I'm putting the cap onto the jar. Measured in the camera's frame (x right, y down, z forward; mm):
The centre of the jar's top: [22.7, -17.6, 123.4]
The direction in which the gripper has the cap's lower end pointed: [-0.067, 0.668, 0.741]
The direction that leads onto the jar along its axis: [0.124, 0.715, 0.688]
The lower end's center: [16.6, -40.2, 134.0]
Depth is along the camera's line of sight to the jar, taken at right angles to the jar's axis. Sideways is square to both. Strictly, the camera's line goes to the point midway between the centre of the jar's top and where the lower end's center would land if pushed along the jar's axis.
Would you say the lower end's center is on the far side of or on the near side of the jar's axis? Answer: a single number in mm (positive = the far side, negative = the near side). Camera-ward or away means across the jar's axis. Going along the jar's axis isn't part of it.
23
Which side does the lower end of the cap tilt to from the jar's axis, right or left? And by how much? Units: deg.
11° left
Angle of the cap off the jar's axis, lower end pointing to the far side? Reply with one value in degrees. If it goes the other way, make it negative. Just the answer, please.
3
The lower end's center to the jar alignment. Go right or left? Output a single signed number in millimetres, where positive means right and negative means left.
7
